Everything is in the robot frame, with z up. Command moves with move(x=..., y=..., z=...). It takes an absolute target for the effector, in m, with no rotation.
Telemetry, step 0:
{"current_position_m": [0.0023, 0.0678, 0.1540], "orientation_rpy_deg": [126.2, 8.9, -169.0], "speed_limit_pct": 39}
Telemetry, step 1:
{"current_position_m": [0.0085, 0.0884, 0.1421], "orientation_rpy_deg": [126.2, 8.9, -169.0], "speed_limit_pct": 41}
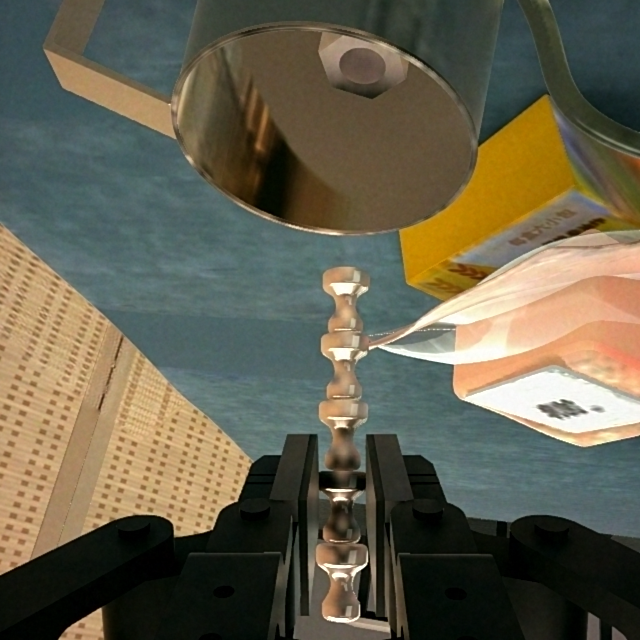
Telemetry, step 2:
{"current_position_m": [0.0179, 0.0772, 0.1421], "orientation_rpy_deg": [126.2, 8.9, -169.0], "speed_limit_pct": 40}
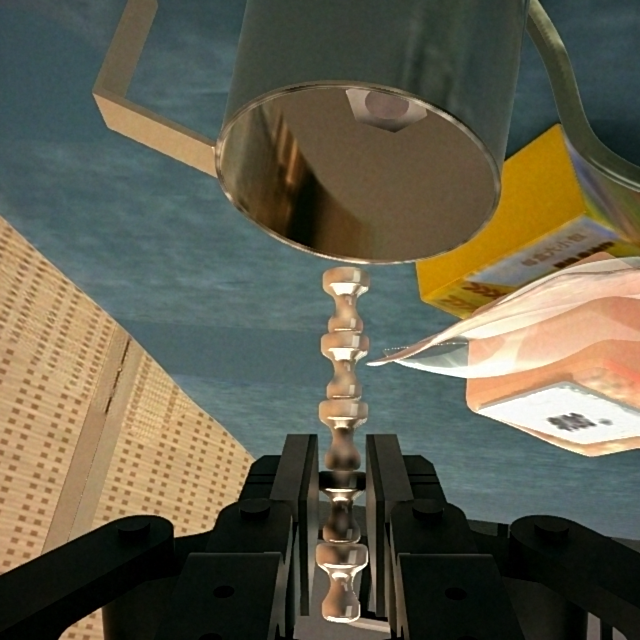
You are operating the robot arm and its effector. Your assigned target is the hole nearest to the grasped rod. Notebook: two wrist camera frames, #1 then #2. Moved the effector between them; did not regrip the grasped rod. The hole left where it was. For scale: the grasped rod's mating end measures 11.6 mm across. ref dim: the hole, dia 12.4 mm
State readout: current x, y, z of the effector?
[0.0179, 0.0772, 0.1421]
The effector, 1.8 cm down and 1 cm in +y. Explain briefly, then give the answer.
Now at [0.0179, 0.0772, 0.1421]
Move by [0.0000, 0.0100, -0.0180]
x: 0.0179 + 0.0000 = 0.0179
y: 0.0772 + 0.0100 = 0.0872
z: 0.1421 - 0.0180 = 0.1241
So: move(x=0.0179, y=0.0872, z=0.1241)
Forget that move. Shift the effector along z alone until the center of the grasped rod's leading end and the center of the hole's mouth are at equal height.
move(x=0.0179, y=0.0772, z=0.0869)
